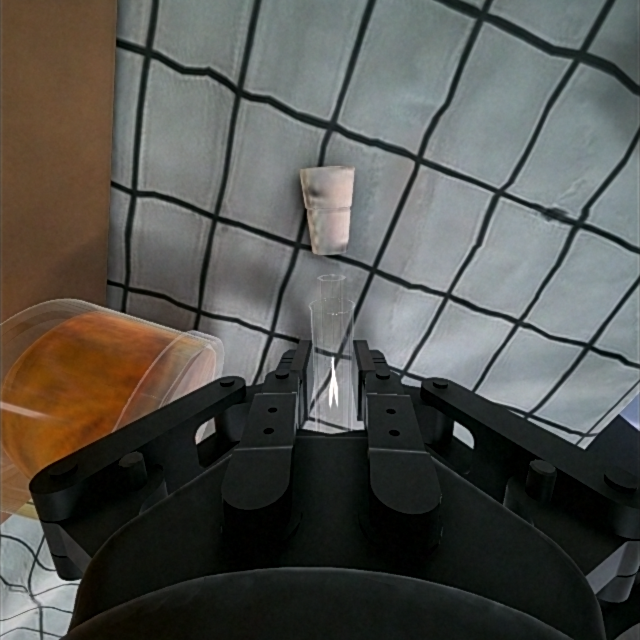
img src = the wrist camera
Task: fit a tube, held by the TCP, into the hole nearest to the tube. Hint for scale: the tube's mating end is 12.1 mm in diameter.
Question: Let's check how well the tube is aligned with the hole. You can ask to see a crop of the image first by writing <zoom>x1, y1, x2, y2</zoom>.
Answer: <zoom>280, 210, 440, 370</zoom>
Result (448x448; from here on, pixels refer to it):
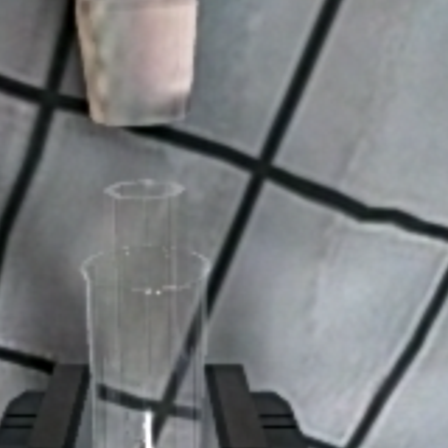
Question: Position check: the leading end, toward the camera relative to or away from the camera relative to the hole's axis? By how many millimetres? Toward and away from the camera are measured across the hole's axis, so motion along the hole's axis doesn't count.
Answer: Unclear from this view: probably between 7 mm toward and 4 mm away. A closer look or another angle would help.
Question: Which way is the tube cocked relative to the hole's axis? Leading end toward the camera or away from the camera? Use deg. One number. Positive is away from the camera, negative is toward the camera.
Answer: 1
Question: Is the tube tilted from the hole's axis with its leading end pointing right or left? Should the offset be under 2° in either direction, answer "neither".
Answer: neither
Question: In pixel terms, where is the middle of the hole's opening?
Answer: [140, 116]
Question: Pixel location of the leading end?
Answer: [144, 189]
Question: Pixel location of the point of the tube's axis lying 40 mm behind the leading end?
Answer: [148, 417]
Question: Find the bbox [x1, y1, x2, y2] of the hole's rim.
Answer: [96, 108, 183, 125]
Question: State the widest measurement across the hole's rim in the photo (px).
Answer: 88 px
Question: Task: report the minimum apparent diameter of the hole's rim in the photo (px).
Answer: 16 px
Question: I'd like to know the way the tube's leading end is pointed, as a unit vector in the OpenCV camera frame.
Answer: [-0.03, -0.93, -0.36]
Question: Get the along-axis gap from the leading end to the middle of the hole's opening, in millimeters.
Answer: 11 mm
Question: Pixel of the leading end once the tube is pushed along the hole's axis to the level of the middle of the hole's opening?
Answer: [141, 116]
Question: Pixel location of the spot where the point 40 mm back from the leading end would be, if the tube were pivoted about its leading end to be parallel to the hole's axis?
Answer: [153, 414]
